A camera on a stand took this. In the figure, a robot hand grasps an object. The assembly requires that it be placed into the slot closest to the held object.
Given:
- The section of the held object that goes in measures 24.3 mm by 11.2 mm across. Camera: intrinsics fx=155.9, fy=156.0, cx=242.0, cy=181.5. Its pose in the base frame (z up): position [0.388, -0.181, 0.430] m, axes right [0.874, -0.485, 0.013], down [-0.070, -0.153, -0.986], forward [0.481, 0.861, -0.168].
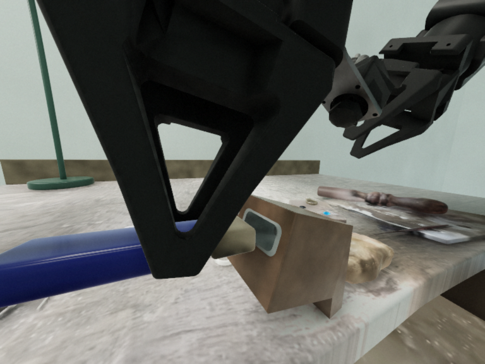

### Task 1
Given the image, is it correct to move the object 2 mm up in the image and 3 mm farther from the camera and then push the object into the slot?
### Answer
Not yet. That move goes the wrong way. Swing the object's rear end 13 degrees up in the image and 12 degrees closer to the camera, pivoting on its leading end. Roll it 4 degrees clockwise, as seen from its rear end. Move the object 2 mm up in the image and 3 mm closer to the camera. Then push it straight in.

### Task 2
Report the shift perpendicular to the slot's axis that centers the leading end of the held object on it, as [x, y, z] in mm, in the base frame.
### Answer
[0.8, -2.0, 2.4]

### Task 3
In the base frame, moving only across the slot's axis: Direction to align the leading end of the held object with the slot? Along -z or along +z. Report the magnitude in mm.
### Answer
2 mm +z

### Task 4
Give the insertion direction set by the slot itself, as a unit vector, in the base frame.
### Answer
[0.95, 0.00, -0.32]

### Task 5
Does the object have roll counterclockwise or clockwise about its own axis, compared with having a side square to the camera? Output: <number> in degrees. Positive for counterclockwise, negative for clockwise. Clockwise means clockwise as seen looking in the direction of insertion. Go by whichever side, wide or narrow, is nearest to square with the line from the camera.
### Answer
-23
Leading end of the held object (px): (246, 231)
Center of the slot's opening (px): (257, 229)
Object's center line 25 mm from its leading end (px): (192, 239)
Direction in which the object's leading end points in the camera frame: [0.92, -0.02, 0.38]
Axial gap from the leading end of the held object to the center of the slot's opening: 5 mm
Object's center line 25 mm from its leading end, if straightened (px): (196, 226)
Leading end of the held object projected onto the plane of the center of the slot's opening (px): (253, 232)
